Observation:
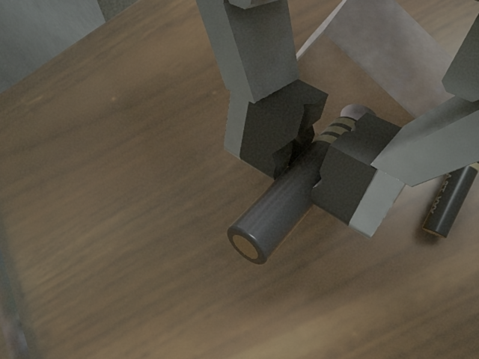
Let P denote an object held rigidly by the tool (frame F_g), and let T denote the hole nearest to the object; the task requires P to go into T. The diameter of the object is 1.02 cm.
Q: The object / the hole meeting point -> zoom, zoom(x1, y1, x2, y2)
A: zoom(230, 60, 470, 300)
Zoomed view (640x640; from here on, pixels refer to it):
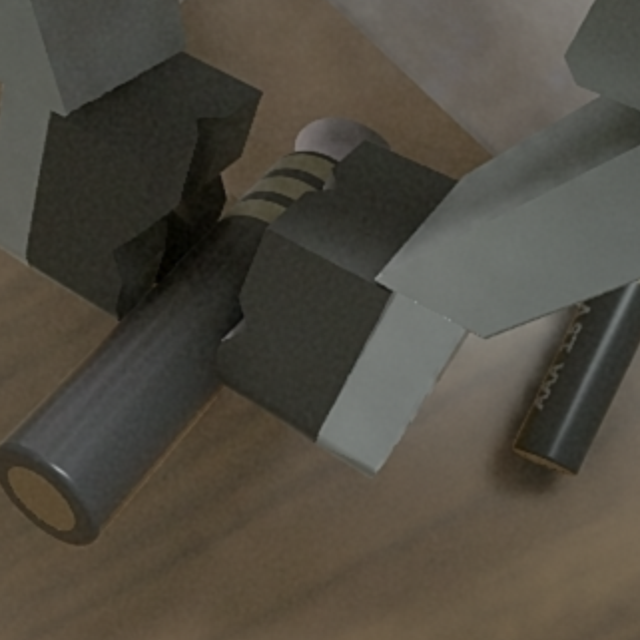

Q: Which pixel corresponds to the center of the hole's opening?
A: [344, 159]

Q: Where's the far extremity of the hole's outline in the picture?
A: [326, 190]

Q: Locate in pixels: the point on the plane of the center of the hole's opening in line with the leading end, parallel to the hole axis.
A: [354, 133]

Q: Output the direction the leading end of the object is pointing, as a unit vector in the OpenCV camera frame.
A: [0.63, -0.59, 0.50]

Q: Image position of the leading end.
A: [322, 189]

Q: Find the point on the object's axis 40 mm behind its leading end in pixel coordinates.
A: [77, 459]

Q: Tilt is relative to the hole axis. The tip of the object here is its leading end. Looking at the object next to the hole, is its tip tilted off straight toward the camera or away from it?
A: Its tip is tilted off away from the camera.

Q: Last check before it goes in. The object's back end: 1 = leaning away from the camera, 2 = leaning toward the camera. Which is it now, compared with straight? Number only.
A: 2

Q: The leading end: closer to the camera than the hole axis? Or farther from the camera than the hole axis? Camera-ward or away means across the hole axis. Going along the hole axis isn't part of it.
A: closer

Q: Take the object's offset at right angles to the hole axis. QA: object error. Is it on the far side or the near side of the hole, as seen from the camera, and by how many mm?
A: Near side, 3.9 mm

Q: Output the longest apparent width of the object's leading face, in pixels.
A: 105 px

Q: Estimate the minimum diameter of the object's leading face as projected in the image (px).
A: 80 px

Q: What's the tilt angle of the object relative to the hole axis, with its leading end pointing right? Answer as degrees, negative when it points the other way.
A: 9

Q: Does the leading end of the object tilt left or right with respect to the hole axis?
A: right
